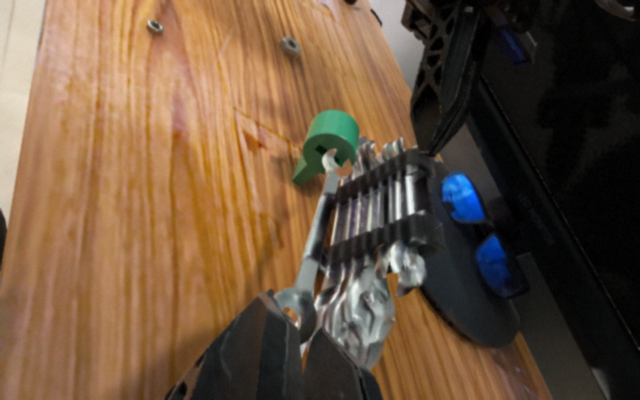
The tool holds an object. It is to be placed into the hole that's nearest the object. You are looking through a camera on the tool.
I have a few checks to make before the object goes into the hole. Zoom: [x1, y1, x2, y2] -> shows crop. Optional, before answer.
[240, 100, 420, 280]
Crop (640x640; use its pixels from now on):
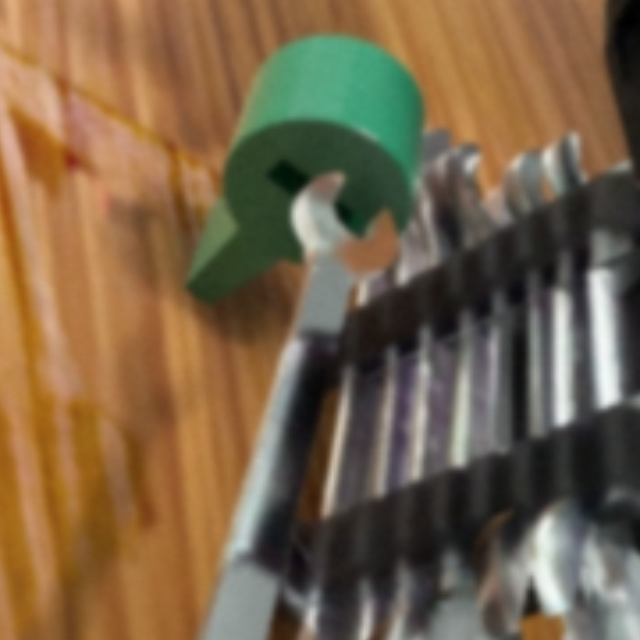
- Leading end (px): x=356, y=196
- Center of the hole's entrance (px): x=316, y=198
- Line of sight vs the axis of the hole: 41°
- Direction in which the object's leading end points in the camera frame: [0.23, -0.72, 0.65]
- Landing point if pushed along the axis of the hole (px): x=363, y=163
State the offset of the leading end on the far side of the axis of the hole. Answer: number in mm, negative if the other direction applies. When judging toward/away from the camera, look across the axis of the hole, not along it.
-9.2
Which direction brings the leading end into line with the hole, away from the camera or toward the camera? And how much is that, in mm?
Away, 9.2 mm
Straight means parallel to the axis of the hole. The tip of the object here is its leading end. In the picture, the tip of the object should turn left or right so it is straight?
left
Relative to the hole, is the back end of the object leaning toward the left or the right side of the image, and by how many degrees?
Toward the left side, 3 degrees
